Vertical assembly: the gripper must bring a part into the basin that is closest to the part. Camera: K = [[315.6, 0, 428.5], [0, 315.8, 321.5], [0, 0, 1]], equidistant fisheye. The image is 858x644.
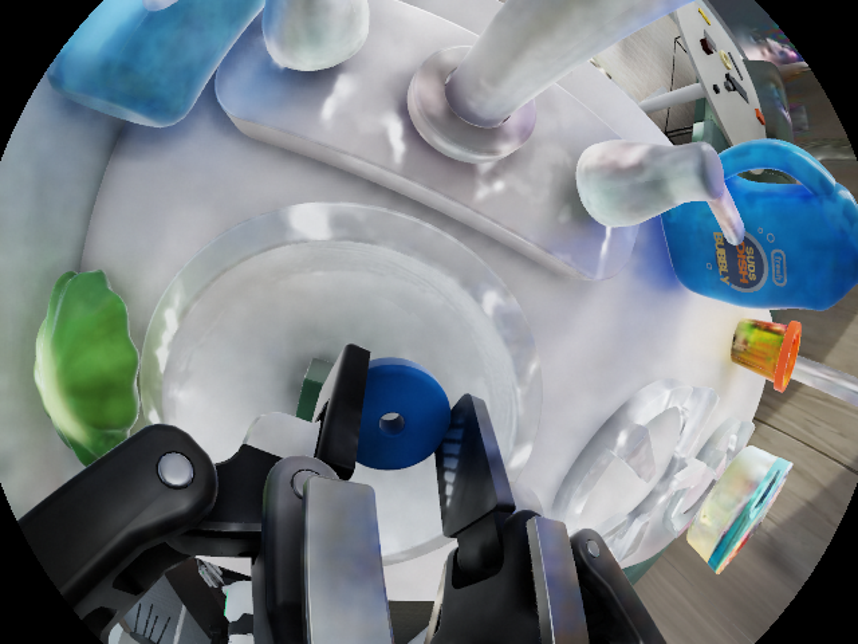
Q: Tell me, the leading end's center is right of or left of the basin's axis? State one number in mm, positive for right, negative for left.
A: +18.1

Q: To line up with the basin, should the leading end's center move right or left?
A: left

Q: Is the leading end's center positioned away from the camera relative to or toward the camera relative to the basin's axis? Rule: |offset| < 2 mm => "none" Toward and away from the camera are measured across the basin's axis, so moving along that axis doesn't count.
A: toward

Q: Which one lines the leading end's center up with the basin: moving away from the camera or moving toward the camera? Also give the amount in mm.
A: 19.3 mm away

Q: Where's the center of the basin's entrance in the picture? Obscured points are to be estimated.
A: (338, 445)

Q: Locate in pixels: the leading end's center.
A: (388, 409)

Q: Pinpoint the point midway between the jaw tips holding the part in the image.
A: (403, 393)

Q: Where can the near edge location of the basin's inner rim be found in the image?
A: (325, 239)

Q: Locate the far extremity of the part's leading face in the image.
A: (390, 454)

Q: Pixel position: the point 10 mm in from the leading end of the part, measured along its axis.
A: (392, 424)

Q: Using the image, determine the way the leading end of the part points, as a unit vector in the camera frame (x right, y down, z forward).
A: [-0.21, -0.20, 0.96]

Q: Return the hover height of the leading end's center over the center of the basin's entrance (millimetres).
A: 9.5

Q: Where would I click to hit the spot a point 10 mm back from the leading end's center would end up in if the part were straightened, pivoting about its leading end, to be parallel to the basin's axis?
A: (392, 425)

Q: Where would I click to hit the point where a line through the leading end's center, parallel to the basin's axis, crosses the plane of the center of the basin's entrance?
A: (385, 396)

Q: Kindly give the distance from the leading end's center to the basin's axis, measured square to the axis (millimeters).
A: 26.5
